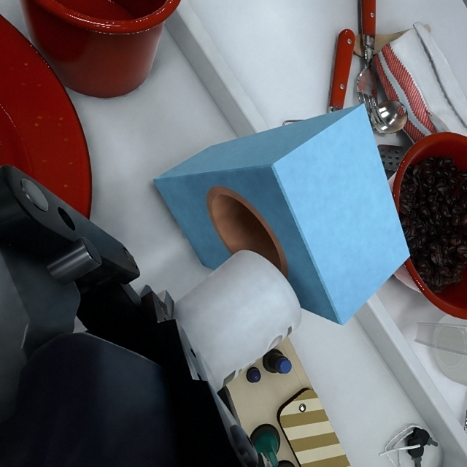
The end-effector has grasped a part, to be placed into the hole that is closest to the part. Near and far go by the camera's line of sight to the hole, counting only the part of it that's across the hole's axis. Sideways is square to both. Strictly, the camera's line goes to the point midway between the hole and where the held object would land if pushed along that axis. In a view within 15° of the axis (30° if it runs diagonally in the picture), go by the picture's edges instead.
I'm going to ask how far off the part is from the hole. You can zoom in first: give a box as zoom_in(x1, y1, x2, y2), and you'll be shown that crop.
zoom_in(130, 187, 410, 467)
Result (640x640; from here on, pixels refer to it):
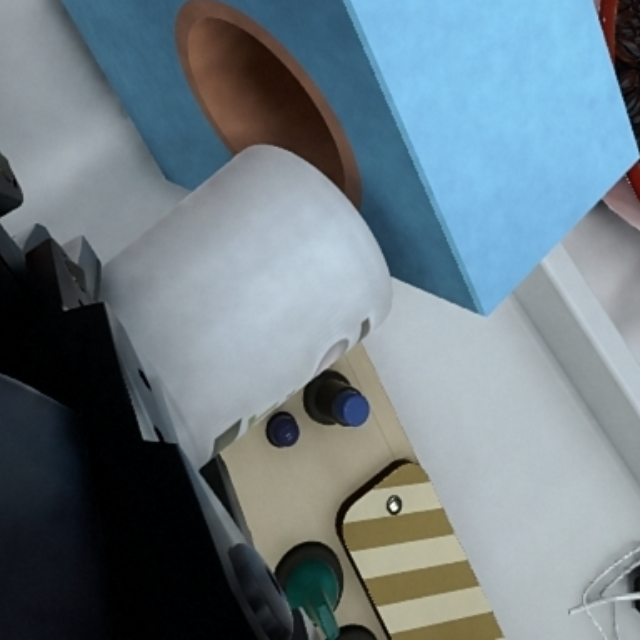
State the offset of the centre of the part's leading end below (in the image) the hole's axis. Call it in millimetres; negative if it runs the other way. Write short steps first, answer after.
Leading end at (308, 236), hole at (260, 117)
Gap along the axis ≈ 6.2 mm
Pushed straight in, it lands at (329, 218)
Its miss has a component of 121.9 px down in the image
Scale that way ≈ 4.75 px/mm
Offset = 121.9 / 4.75 = 25.7 mm
Answer: 25.7
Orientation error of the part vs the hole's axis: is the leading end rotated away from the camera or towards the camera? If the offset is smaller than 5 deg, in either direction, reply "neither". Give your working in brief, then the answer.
If it were straight, the part would be seen about 70° from end-on
It's seen about 63° from end-on
Its rear end leans 70 - 63 = 7° towards the camera, so its leading end points away from the camera
Answer: away
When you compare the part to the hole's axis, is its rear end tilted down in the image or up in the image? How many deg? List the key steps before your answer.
Leading end at (308, 236)
30 mm back along its center line: (199, 324)
If it were straight, that would be at (198, 330)
The difference has a component of 5.8 px up in the image
At about 5.25 px/mm, that's 5.8 / 5.25 = 1.1 mm
Its rear end leans asin(1.1 / 30) = 2° that way, so its leading end points down in the image
Answer: 2 deg up
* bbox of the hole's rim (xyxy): [187, 17, 345, 210]
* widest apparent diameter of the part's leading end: 221 px
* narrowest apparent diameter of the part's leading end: 100 px
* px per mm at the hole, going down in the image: 4.7
